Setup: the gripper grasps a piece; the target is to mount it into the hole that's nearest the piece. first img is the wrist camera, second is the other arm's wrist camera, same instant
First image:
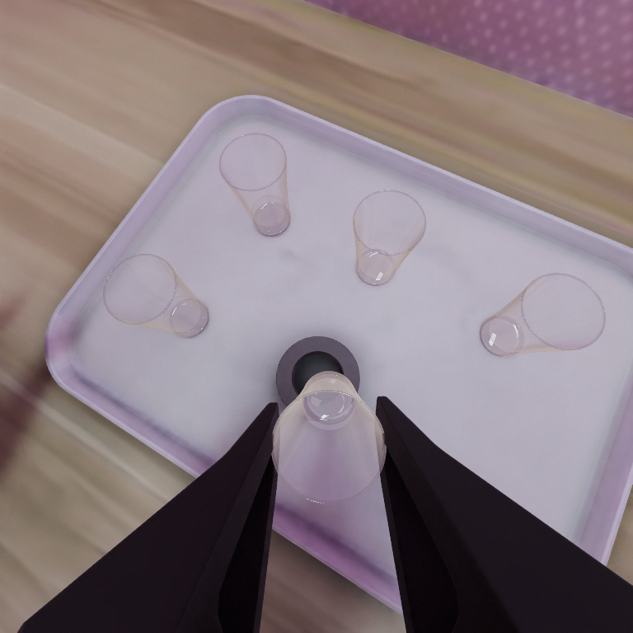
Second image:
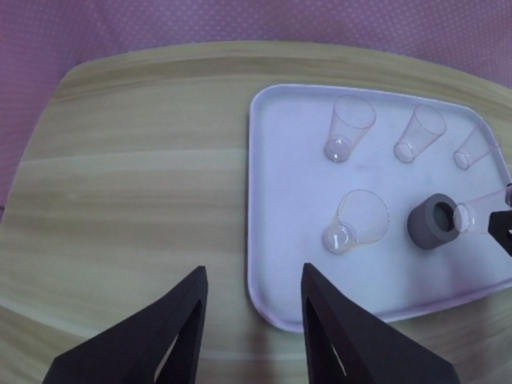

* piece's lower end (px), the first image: (329, 396)
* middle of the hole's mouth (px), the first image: (317, 377)
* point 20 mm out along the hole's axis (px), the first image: (315, 373)
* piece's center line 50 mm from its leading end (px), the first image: (327, 441)
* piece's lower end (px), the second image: (461, 218)
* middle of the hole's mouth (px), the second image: (444, 216)
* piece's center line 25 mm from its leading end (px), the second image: (485, 214)
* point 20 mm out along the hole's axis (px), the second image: (460, 207)
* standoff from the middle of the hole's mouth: 9 mm
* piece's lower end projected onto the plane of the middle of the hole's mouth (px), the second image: (454, 222)
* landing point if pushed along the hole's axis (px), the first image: (329, 397)
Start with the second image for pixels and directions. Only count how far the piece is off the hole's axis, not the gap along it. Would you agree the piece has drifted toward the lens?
No
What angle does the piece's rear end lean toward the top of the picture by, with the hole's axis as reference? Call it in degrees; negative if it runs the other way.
-16
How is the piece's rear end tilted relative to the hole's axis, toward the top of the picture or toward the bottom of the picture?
down
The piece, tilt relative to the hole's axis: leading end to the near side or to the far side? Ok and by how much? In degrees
near side, 4°
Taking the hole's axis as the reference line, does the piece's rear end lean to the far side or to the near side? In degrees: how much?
far side, 4°
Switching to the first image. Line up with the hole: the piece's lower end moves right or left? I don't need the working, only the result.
left
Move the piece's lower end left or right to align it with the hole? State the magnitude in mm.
left, 6 mm
